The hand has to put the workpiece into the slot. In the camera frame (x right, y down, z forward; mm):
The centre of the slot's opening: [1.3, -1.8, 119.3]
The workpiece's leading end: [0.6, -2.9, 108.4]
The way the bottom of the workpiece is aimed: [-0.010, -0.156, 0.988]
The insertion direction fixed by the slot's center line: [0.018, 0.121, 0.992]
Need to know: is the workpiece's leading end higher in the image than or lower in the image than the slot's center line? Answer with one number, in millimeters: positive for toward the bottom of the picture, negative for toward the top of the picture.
0.2
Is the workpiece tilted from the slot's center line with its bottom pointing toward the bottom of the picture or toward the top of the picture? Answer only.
up
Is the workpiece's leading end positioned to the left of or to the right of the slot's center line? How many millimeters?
left, 0.4 mm
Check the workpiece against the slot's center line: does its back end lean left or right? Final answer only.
right
